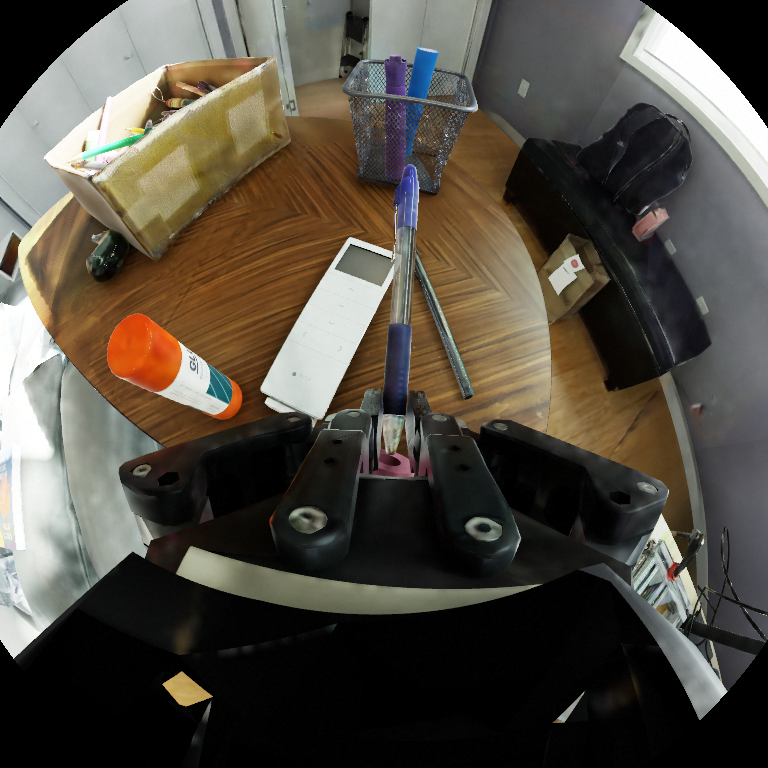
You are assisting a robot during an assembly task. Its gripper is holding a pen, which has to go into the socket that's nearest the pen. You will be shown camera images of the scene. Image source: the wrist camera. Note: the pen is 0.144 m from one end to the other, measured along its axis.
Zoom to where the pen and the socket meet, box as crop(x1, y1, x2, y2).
crop(330, 380, 450, 500)
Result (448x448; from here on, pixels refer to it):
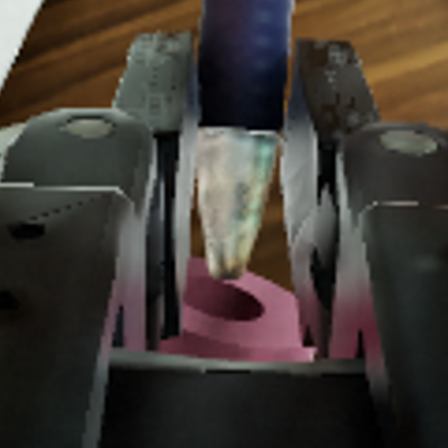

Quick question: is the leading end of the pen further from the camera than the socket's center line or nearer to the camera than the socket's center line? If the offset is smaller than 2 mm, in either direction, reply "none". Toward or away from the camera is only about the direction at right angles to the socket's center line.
nearer

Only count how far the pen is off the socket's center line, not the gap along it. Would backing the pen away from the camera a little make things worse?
No

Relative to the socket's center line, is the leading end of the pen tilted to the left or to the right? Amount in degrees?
13 deg right

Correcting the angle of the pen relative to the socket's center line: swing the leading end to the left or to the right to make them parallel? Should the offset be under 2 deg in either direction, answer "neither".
left

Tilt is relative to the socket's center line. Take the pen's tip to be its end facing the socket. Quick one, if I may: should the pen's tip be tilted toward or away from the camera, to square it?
Away

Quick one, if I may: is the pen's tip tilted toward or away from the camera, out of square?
Toward

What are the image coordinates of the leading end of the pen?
(226, 278)

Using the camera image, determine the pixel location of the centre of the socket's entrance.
(217, 297)

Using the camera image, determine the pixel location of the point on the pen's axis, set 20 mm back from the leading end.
(238, 115)

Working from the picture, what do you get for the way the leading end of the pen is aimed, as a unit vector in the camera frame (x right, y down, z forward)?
[-0.07, 1.00, 0.02]

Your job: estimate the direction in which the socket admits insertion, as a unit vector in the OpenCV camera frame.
[-0.28, 0.95, 0.13]

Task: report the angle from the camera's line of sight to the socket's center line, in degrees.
69

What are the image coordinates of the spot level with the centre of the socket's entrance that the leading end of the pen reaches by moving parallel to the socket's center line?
(216, 307)
